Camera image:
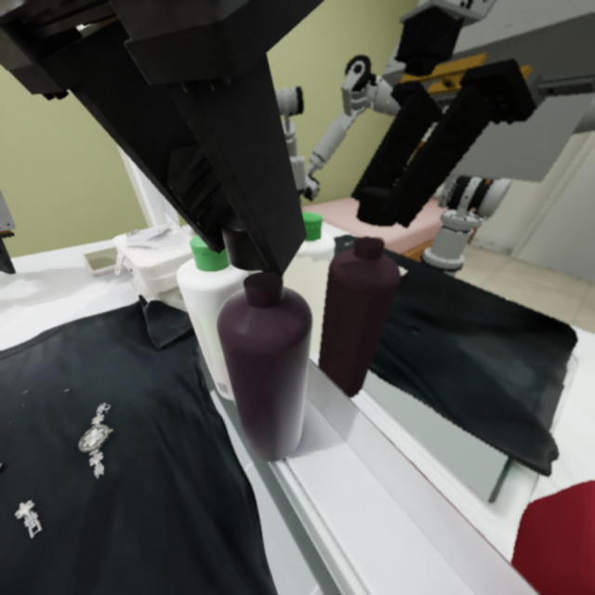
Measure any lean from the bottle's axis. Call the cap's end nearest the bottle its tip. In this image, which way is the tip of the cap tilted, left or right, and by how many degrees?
Right, 2 degrees
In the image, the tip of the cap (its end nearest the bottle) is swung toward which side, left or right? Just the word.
right
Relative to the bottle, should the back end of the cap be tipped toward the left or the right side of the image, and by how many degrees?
Toward the right side, 2 degrees
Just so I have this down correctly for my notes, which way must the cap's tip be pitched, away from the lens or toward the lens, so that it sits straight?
Toward
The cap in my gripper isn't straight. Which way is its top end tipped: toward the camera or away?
Toward the camera.
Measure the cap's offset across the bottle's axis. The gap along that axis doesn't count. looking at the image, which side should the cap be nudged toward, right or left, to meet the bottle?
right
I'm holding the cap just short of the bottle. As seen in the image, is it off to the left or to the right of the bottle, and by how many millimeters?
To the left, 2.2 mm
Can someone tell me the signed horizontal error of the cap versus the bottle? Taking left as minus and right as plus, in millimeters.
-2.2 mm
